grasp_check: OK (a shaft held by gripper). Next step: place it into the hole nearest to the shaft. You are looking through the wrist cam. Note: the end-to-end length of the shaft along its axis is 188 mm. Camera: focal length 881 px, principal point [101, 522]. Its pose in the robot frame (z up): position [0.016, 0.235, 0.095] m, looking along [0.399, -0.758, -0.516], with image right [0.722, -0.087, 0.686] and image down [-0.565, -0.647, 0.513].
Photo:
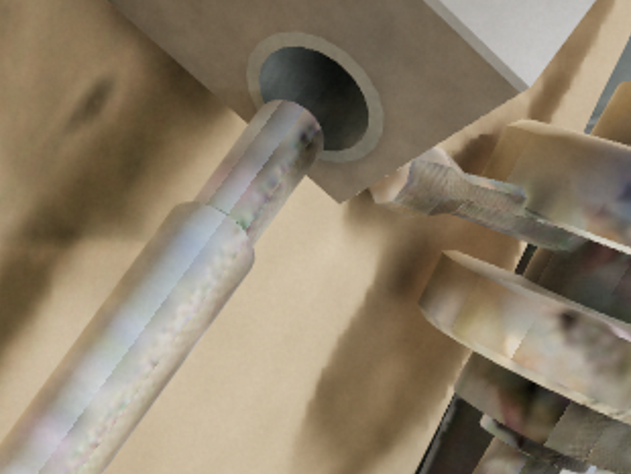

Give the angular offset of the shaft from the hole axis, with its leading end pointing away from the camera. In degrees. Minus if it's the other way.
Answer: +1
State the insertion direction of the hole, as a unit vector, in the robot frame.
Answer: [0.89, 0.47, 0.00]
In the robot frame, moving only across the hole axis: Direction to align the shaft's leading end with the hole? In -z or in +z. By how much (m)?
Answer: +z, 0.0041 m
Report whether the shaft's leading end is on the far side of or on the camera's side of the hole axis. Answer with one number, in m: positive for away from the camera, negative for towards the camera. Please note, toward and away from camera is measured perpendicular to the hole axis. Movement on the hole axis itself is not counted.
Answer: +0.0070
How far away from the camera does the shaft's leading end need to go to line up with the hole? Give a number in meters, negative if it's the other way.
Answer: -0.0070
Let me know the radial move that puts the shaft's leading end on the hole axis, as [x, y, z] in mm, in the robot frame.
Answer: [-2.6, 5.0, 4.1]
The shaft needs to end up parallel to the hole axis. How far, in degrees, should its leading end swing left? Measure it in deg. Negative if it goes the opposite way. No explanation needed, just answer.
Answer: -1
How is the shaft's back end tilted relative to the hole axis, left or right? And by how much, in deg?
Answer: Right, 1°
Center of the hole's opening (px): [311, 102]
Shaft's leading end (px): [290, 131]
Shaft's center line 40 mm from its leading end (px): [96, 399]
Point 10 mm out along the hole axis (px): [258, 173]
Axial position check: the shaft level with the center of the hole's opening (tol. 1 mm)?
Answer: Yes
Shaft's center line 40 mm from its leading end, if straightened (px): [91, 396]
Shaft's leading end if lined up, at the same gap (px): [307, 107]
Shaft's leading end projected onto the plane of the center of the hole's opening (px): [293, 126]
